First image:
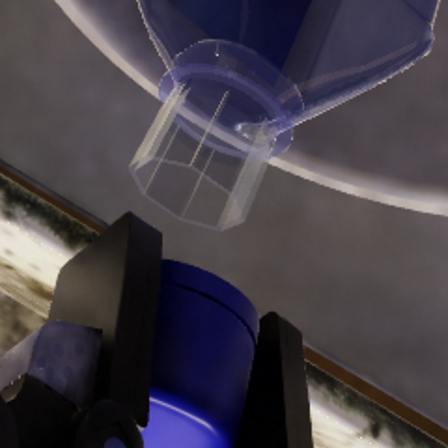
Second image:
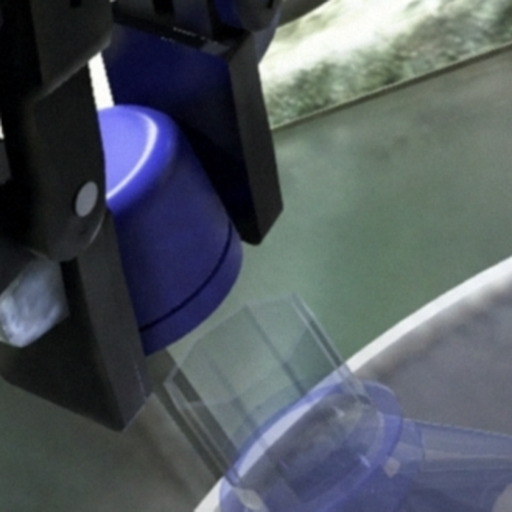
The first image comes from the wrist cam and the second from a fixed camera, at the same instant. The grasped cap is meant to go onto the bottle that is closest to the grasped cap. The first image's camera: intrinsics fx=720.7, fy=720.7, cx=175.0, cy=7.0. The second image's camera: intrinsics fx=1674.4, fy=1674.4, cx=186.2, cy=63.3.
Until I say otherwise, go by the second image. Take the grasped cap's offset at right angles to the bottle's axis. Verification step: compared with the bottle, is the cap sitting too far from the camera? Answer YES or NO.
NO
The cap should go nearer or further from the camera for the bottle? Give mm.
Further, 5 mm.
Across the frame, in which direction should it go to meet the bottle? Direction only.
right
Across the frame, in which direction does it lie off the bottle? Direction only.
left
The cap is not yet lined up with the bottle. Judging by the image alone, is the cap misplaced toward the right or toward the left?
Toward the left
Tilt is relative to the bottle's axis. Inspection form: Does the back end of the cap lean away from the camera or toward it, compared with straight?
The back end leans 11° toward the camera.
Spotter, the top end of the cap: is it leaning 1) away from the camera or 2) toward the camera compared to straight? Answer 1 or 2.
2
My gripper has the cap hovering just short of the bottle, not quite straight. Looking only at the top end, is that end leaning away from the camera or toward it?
Toward the camera.
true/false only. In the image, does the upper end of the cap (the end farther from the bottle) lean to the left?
false
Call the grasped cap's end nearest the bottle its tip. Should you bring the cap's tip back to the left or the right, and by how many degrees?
The right, 5°
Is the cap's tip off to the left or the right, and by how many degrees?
The left, 5°
